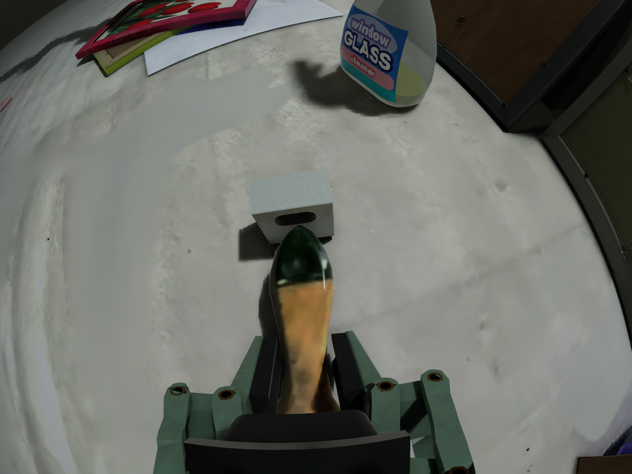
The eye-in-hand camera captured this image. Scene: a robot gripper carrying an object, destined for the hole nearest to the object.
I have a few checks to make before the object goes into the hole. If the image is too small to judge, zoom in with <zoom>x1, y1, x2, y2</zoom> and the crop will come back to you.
<zoom>200, 160, 410, 370</zoom>
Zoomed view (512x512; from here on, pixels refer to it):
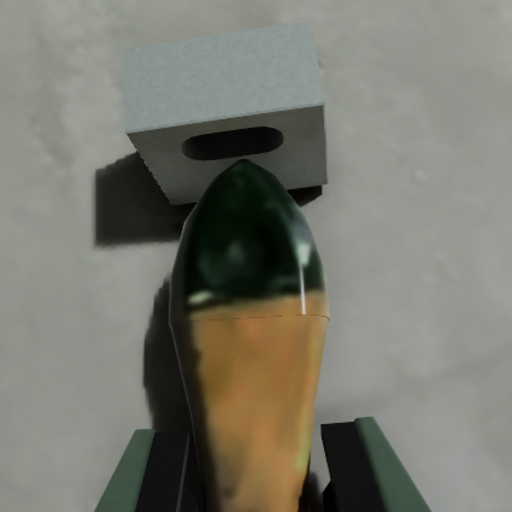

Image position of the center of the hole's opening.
(232,144)

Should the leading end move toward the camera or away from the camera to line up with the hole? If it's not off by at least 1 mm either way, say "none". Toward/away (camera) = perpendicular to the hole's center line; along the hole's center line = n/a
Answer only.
toward

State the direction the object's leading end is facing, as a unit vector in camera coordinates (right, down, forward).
[-0.05, -0.92, 0.39]

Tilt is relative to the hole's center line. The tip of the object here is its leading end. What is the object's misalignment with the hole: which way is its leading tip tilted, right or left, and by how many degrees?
Right, 3.9 degrees

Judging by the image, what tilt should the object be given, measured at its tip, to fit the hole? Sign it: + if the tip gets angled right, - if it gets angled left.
-3.9°

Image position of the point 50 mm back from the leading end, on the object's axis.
(250,361)

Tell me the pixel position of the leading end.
(244,162)

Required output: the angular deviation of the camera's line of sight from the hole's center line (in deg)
63.5°

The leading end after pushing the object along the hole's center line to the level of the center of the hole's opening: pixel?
(242,150)

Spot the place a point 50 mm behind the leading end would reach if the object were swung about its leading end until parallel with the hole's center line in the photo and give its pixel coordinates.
(264,360)

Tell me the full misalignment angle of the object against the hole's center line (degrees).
3.9°
